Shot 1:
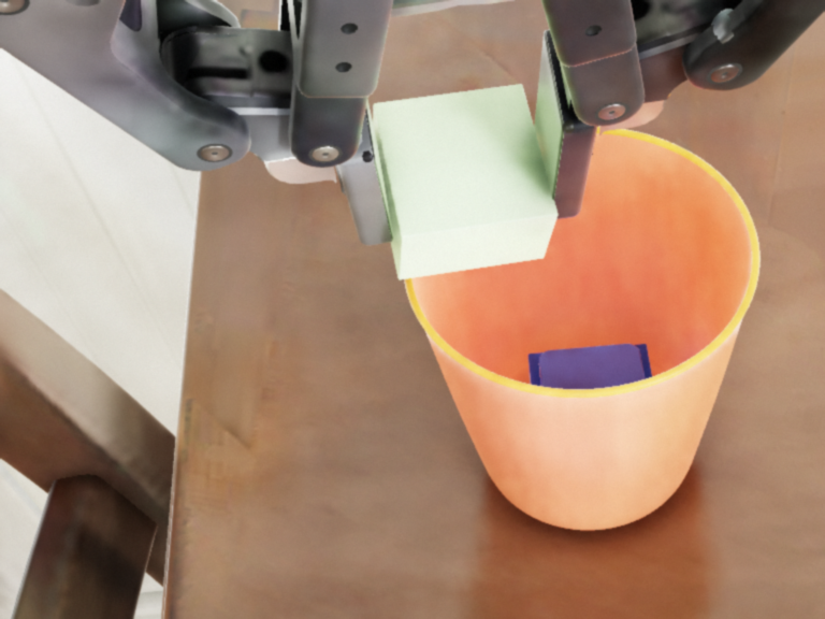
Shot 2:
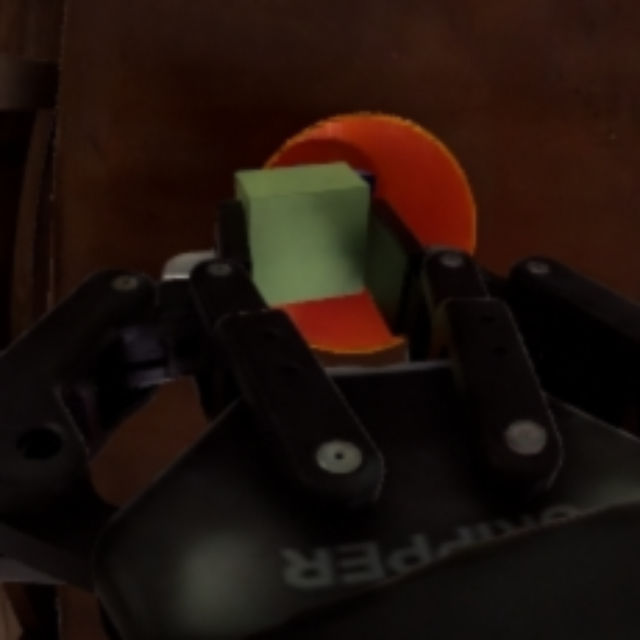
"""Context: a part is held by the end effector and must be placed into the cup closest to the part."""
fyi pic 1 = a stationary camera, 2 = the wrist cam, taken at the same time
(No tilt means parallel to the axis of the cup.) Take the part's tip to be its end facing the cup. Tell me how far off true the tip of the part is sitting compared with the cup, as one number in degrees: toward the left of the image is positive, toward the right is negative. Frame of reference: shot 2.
9°
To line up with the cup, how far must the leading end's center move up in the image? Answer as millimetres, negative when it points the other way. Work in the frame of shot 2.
-8.1
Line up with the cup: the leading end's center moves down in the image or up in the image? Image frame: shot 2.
down
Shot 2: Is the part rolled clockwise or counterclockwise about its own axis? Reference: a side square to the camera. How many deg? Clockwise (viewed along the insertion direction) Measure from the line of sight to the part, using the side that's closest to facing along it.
31 deg clockwise
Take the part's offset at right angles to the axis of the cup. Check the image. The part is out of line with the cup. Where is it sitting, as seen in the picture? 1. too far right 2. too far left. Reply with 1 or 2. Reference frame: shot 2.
2
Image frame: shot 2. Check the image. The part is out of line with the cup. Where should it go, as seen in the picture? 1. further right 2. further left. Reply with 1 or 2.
1
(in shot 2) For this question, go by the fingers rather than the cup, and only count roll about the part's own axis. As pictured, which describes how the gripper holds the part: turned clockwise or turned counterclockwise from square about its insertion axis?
It's held turned counterclockwise from square.
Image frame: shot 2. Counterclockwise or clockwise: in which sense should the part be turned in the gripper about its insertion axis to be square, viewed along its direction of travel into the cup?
Clockwise
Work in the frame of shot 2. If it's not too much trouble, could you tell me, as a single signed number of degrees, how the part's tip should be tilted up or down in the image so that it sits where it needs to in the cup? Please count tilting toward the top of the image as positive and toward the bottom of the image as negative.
-14°
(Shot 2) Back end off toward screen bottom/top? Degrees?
Toward screen bottom, 14°
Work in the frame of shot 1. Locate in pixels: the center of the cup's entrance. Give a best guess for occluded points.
(577, 249)
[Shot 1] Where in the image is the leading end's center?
(456, 204)
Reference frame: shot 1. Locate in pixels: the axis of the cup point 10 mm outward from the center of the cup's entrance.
(575, 218)
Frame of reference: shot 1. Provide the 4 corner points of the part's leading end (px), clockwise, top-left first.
(371, 153), (511, 133), (544, 258), (398, 281)
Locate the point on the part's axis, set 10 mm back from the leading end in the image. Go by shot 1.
(460, 180)
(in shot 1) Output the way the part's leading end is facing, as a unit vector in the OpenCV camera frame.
[-0.05, 0.42, 0.91]
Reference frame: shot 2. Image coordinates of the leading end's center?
(290, 219)
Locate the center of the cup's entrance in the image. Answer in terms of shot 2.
(362, 237)
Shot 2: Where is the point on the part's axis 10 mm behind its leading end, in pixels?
(300, 233)
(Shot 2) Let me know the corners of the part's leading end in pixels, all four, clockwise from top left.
(234, 171), (344, 161), (340, 261), (237, 274)
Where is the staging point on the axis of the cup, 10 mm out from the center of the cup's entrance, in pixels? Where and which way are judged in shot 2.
(370, 243)
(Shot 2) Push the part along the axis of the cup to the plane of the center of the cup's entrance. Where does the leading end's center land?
(285, 212)
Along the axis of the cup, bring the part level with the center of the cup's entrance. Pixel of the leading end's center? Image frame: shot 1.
(463, 242)
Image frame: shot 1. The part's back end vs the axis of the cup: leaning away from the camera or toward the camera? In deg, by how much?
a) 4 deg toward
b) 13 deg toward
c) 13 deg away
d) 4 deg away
b
